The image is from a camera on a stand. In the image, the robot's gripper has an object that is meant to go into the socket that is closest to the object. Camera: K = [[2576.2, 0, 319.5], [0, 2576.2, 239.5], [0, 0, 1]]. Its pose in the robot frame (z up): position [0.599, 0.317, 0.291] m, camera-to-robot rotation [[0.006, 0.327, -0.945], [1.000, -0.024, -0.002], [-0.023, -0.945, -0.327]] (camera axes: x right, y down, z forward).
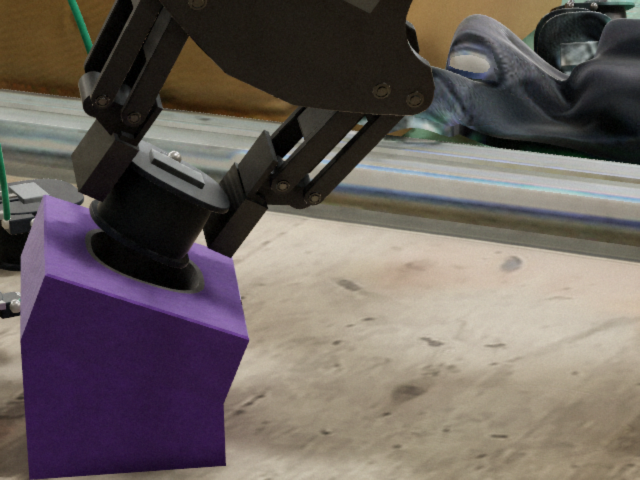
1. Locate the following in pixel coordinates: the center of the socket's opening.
(144, 260)

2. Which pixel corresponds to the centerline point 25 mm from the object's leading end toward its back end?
(181, 161)

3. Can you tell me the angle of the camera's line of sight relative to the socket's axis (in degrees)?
71

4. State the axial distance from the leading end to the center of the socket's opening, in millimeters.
5.5

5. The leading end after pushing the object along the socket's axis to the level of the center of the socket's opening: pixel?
(130, 253)

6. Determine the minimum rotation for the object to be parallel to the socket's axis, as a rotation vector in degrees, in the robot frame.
[9, 4, -1]

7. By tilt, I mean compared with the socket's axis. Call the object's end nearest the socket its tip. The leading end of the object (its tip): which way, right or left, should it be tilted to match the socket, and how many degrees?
Right, 9°

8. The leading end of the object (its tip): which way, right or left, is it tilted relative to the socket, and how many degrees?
Left, 9°

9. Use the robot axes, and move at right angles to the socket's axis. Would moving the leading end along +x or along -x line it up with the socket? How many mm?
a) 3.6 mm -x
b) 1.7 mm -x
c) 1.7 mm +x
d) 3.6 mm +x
c

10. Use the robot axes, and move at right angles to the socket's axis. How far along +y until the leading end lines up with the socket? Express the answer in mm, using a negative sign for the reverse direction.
4.0

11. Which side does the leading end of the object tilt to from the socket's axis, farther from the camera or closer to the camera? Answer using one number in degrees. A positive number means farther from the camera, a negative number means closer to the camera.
-4

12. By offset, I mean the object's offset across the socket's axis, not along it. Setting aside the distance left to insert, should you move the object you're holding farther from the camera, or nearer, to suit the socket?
Nearer

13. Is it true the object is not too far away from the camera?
No
